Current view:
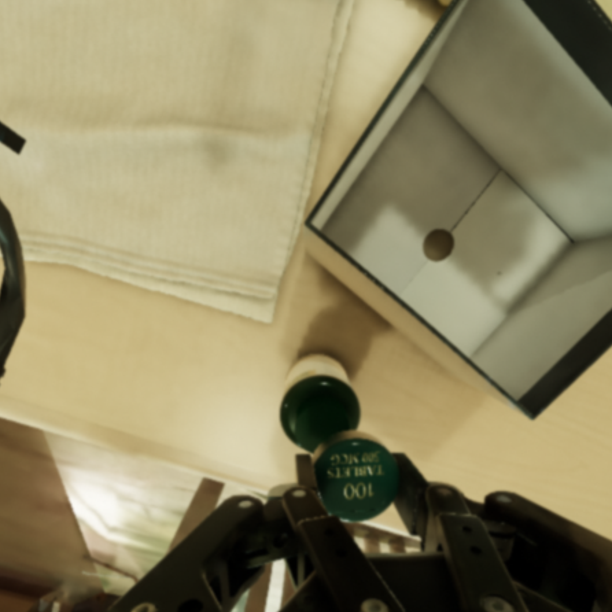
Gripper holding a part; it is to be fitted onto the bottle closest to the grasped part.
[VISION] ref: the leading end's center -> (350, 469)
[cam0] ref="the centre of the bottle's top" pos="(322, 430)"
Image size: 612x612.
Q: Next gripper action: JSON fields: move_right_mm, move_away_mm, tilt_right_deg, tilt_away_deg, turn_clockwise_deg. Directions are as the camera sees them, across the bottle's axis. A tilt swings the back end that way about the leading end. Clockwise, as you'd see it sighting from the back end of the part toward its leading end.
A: {"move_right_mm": -10.5, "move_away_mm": -9.6, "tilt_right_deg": -2, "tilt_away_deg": 6, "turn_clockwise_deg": 0}
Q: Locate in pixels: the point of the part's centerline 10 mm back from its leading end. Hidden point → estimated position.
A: (354, 478)
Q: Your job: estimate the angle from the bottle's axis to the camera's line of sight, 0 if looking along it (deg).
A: 22
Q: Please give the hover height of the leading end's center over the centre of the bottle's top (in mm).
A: 32.2
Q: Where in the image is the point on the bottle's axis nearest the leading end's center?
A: (325, 455)
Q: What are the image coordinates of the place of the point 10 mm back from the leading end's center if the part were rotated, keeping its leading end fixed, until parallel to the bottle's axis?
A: (353, 480)
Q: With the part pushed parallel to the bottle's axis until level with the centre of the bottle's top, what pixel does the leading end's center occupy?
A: (343, 442)
